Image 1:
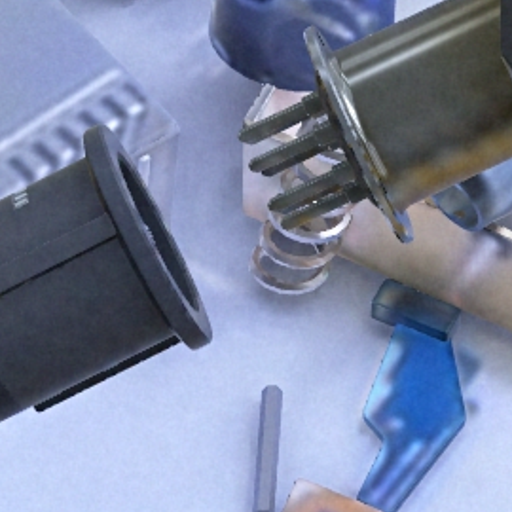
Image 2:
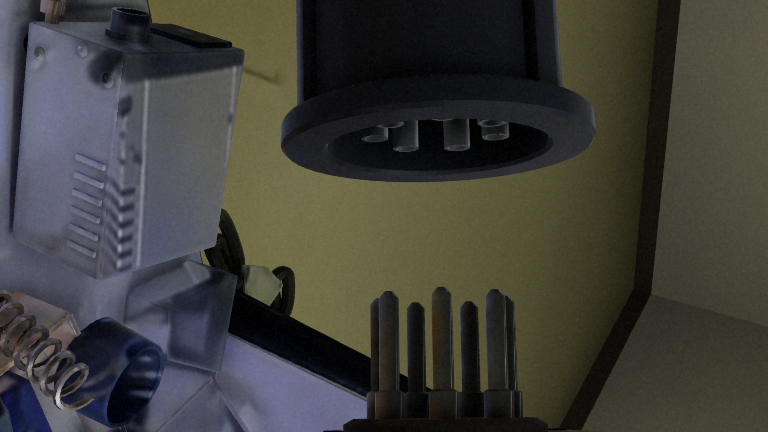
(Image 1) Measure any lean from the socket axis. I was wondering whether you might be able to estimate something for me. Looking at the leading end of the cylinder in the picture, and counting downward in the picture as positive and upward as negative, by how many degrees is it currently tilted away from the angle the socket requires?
-2°
